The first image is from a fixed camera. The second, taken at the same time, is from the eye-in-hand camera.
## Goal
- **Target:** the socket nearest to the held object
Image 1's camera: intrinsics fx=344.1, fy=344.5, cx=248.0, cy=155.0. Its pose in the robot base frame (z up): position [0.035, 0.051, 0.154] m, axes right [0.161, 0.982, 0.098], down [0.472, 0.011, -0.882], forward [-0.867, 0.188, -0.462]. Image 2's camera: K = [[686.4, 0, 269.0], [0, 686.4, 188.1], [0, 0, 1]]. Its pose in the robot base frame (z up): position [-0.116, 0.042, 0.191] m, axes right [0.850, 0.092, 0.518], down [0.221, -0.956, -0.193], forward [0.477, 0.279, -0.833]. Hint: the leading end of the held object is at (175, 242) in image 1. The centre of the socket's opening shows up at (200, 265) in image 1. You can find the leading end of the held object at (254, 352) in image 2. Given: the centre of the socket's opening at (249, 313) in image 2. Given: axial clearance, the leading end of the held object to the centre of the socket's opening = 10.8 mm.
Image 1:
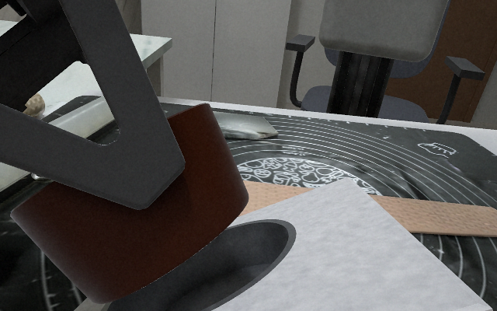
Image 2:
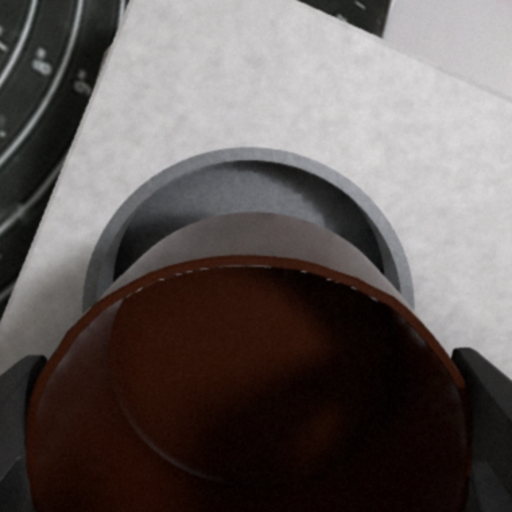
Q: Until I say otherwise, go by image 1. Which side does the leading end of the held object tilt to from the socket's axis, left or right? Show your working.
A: Leading end at (175, 242)
10 mm back along its center line: (158, 215)
If it were straight, that would be at (162, 213)
The difference has a component of 5.2 px left
At about 3.32 px/mm, that's 5.2 / 3.32 = 1.6 mm
Its back end leans asin(1.6 / 10) = 9° that way, so its leading end points right
=> Right

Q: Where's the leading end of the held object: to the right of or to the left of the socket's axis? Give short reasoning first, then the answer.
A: Leading end at (175, 242), socket at (200, 265)
Gap along the axis ≈ 10.8 mm
Pushed straight in, it lands at (188, 272)
Its miss has a component of 13.6 px left
Scale that way ≈ 3.22 px/mm
Offset = 13.6 / 3.22 = 4.2 mm
=> Left

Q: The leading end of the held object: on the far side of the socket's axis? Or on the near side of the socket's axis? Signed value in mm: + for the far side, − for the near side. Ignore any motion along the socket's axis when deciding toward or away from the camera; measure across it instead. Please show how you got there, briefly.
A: Image 1: leading end at (175, 242), socket at (200, 265)
Image 2: leading end at (254, 352), socket at (249, 313)
Let g be the gap along the axis, d the offset away from image 1's camera, and s the offset to the right in image 1
s ≈ -4.2 mm
In image 1 it looks 10.0 mm out along the axis: 0.95 g + 0.31 d + 0.01 s = 10.0
In image 2 it looks 1.0 mm across the axis (right is positive): -1.0 d = 1.0
Solving: g = 10.9 mm, d = -1.0 mm
=> -1.0
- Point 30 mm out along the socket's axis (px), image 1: (164, 181)
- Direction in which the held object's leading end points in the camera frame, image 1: [0.51, 0.85, 0.10]
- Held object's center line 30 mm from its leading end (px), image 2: (250, 458)
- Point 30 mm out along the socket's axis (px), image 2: (249, 370)
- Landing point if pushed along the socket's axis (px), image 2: (254, 333)
